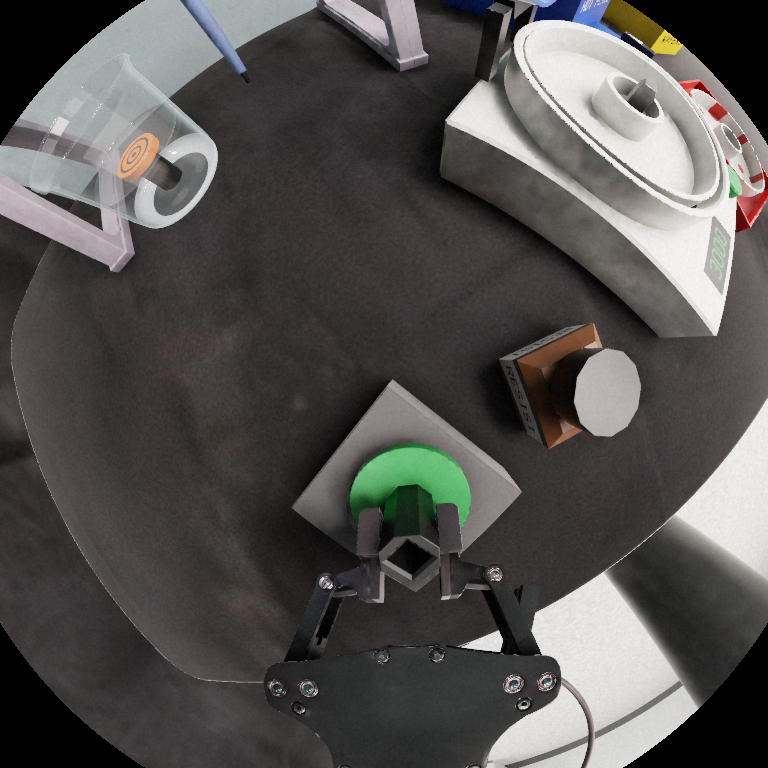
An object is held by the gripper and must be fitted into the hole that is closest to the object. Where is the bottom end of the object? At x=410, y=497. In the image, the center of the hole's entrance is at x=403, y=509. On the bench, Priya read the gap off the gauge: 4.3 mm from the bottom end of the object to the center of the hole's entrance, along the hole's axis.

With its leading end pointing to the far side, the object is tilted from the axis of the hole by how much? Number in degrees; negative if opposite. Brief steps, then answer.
If it were straight, the object would be seen about 26° from end-on
It's seen about 27° from end-on
Its rear end leans 27 - 26 = 1° to the far side, so its leading end points to the near side
Final answer: -1
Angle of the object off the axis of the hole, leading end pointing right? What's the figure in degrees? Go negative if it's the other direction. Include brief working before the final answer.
Leading end at x=410, y=497
30 mm back along its center line: x=409, y=531
If it were straight, that would be at x=408, y=530
The difference has a component of 1.4 px right
At about 2.66 px/mm, that's 1.4 / 2.66 = 0.5 mm
Its rear end leans asin(0.5 / 30) = 1° that way, so its leading end points left
Final answer: -1
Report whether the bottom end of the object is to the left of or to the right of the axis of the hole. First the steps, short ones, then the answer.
Leading end at x=410, y=497, hole at x=403, y=509
Gap along the axis ≈ 4.3 mm
Pushed straight in, it lands at x=410, y=493
Its miss has a component of 6.0 px right
Scale that way ≈ 2.07 px/mm
Offset = 6.0 / 2.07 = 2.9 mm
Final answer: Right
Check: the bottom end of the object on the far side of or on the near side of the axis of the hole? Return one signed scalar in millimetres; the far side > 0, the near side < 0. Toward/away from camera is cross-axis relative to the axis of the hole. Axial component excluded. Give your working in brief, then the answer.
Leading end at x=410, y=497, hole at x=403, y=509
Gap along the axis ≈ 4.3 mm
Pushed straight in, it lands at x=410, y=493
Its miss has a component of 16.8 px to the near side
Scale that way ≈ 1.81 px/mm
Offset = 16.8 / 1.81 = 9.3 mm
Final answer: -9.3
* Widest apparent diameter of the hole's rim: 114 px
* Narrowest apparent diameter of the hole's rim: 98 px
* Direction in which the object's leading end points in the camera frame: [0.08, -0.10, 0.99]
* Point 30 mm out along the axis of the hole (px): x=400, y=543
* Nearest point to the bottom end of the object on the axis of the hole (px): x=402, y=513
